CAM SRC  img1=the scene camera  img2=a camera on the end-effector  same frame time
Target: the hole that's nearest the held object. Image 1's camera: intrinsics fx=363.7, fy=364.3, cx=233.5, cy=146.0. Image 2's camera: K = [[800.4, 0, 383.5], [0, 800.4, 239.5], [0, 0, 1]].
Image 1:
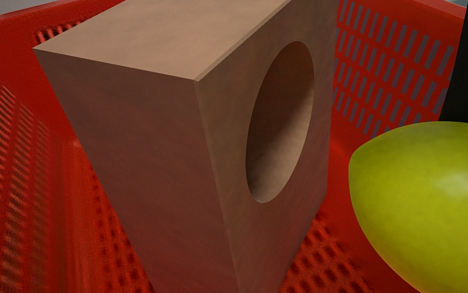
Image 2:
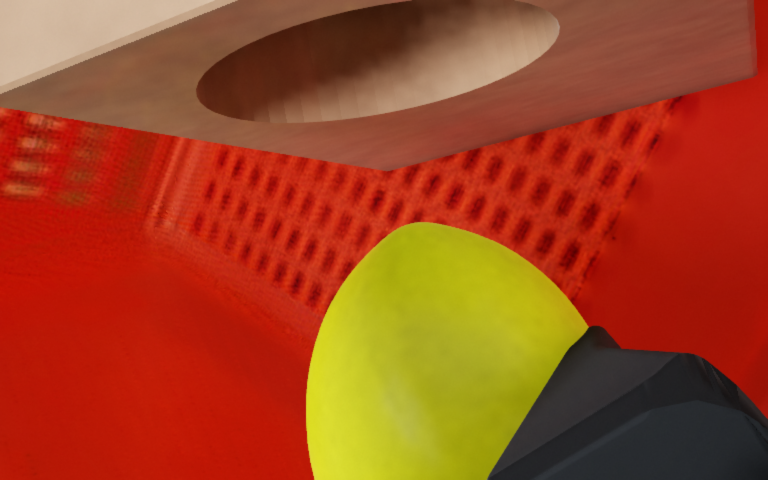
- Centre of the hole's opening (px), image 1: (285, 124)
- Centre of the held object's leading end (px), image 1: (352, 154)
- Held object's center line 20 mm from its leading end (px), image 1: (410, 185)
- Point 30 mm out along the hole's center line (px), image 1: (371, 145)
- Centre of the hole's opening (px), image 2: (378, 72)
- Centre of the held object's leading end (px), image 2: (409, 224)
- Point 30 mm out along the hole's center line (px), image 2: (412, 255)
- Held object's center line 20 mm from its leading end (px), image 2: (439, 336)
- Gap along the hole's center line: 24.7 mm
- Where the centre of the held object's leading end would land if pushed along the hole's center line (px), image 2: (383, 79)
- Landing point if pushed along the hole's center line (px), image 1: (283, 137)

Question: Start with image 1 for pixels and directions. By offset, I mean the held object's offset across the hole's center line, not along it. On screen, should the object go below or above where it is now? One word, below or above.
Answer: above

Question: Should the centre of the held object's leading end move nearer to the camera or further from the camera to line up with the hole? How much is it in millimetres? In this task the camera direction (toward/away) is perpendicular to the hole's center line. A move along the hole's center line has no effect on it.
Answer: 2.0 mm nearer

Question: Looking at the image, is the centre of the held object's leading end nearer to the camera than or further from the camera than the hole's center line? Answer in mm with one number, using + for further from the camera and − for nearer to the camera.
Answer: 2.0

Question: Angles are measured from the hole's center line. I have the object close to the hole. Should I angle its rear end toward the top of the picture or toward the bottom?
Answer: Top

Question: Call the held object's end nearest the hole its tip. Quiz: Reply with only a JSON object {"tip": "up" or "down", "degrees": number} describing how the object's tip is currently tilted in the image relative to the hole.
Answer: {"tip": "up", "degrees": 14.7}

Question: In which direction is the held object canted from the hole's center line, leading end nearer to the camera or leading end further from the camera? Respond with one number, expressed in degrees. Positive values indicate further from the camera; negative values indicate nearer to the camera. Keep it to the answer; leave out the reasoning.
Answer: -9.6
